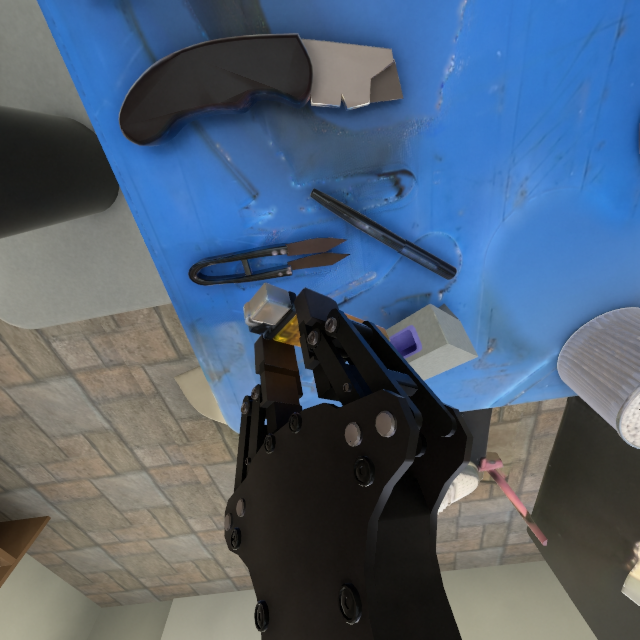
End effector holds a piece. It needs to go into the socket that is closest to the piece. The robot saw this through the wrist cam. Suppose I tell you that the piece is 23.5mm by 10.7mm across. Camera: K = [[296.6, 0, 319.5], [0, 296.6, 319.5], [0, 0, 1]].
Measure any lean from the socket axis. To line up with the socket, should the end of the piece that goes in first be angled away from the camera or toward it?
away
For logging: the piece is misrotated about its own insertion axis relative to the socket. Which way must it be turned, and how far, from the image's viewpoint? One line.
clockwise 6 degrees
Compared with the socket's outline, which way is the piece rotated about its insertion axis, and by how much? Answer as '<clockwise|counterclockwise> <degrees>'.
counterclockwise 6
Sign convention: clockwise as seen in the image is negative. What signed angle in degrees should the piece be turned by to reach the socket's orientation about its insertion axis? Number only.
-6
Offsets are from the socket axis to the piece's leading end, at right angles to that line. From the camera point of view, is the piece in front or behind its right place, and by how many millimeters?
In front, 9.2 mm
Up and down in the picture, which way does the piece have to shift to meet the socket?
Up
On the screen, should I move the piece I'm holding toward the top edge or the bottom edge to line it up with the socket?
top
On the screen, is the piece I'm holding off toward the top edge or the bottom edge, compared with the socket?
bottom
